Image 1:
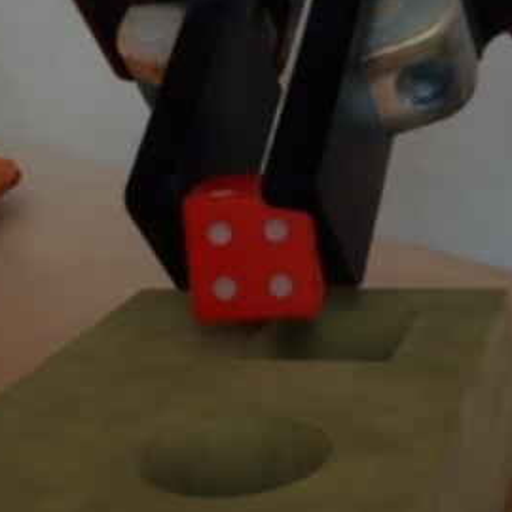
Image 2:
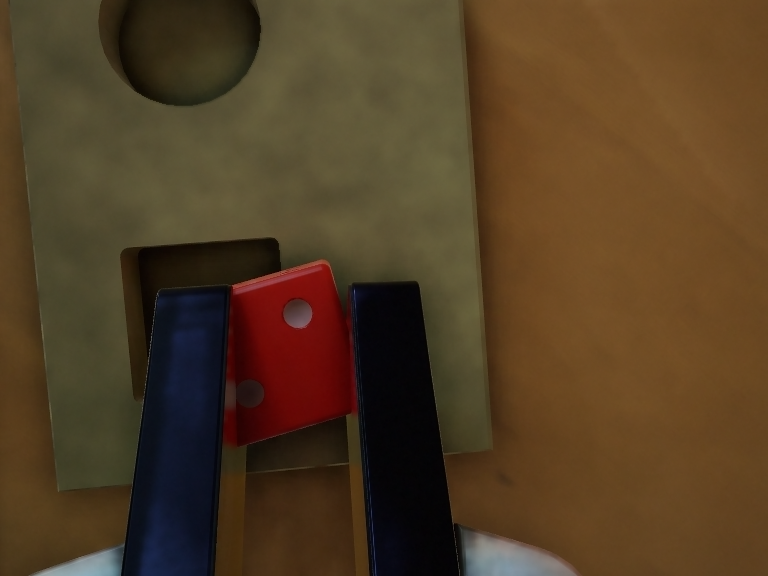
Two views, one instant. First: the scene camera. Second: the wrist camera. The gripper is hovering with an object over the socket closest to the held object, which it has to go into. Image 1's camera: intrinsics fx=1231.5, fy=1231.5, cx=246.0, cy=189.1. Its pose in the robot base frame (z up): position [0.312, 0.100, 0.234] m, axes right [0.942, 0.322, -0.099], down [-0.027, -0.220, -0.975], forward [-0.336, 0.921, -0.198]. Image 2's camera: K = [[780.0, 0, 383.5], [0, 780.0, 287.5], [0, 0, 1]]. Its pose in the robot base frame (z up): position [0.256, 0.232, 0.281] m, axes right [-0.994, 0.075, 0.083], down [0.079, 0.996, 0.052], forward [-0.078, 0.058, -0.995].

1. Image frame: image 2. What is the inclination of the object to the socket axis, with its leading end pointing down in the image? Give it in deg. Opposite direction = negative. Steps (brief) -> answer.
Leading end at (283, 338)
10 mm back along its center line: (278, 350)
If it were straight, that would be at (279, 348)
The difference has a component of 1.2 px down in the image
At about 9.35 px/mm, that's 1.2 / 9.35 = 0.1 mm
Its rear end leans asin(0.1 / 10) = 1° that way, so its leading end points up in the image
Answer: -1
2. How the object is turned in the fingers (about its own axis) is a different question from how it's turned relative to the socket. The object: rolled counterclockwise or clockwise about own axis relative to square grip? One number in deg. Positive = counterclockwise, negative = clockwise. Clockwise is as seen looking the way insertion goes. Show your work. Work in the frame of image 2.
Across its leading end, its midline runs from (220, 356) to (345, 319)
Square in the fingers, that would run from (217, 340) to (348, 336)
So it's rolled about 15° counterclockwise
Answer: 15
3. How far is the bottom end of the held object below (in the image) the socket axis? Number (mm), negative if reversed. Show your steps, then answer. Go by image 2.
Leading end at (283, 338), socket at (206, 320)
Gap along the axis ≈ 3.1 mm
Pushed straight in, it lands at (284, 335)
Its miss has a component of 15.5 px down in the image
Scale that way ≈ 8.12 px/mm
Offset = 15.5 / 8.12 = 1.9 mm
Answer: 1.9
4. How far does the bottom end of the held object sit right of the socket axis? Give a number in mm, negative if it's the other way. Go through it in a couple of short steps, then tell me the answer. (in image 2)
Leading end at (283, 338), socket at (206, 320)
Gap along the axis ≈ 3.1 mm
Pushed straight in, it lands at (284, 335)
Its miss has a component of 78.1 px right
Scale that way ≈ 8.25 px/mm
Offset = 78.1 / 8.25 = 9.5 mm
Answer: 9.5
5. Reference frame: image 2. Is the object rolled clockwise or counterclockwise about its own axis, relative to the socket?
counterclockwise
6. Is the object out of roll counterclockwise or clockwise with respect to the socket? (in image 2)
counterclockwise
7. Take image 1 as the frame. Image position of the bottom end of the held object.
(263, 303)
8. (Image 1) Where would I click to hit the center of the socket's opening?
(330, 334)
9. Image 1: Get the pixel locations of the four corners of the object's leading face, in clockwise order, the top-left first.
(212, 289), (327, 283), (319, 318), (193, 324)
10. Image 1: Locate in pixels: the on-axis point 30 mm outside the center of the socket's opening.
(308, 93)
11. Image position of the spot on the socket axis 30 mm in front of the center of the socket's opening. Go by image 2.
(154, 353)
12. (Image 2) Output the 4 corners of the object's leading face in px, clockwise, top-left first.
(201, 294), (327, 257), (363, 381), (239, 418)
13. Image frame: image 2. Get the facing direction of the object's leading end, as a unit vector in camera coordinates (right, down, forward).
[-0.08, -0.06, 0.99]
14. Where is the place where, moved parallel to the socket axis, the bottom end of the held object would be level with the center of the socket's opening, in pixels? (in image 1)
(265, 326)
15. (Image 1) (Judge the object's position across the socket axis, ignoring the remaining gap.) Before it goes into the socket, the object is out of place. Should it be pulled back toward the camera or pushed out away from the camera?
Pulled back
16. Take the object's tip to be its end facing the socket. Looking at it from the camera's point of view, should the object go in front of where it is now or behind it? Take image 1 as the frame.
front
